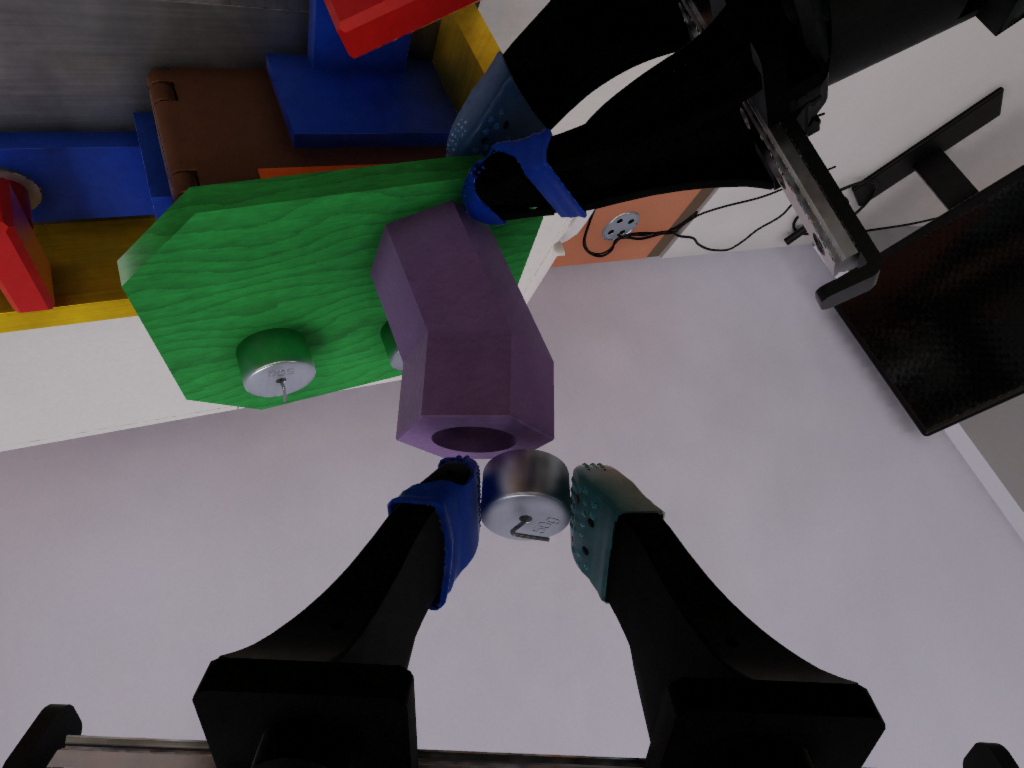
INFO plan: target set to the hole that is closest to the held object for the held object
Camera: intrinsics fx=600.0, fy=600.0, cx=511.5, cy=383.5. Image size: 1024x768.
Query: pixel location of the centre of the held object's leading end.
(525, 473)
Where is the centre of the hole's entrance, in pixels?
(474, 440)
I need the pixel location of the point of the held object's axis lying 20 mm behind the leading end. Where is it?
(525, 536)
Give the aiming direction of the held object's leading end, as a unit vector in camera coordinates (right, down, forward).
[0.02, -0.72, 0.69]
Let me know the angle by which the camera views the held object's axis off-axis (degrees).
54.7 degrees
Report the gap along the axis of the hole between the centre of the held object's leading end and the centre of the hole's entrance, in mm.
10 mm
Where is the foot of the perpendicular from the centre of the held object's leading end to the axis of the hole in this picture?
(472, 474)
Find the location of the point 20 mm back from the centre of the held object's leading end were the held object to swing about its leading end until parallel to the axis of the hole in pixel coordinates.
(525, 545)
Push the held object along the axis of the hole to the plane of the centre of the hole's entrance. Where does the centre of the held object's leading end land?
(526, 439)
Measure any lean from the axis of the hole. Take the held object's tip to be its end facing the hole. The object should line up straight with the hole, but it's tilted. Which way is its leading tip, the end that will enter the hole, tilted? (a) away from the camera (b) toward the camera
a
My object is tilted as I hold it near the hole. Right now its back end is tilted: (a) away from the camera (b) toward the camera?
b
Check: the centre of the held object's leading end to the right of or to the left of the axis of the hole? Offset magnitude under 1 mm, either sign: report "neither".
Right
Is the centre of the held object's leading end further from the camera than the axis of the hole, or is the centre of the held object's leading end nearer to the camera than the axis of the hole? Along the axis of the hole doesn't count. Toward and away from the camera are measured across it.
Nearer
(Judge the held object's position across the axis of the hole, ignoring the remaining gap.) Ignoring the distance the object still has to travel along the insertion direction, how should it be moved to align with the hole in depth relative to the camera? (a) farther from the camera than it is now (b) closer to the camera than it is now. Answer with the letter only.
a
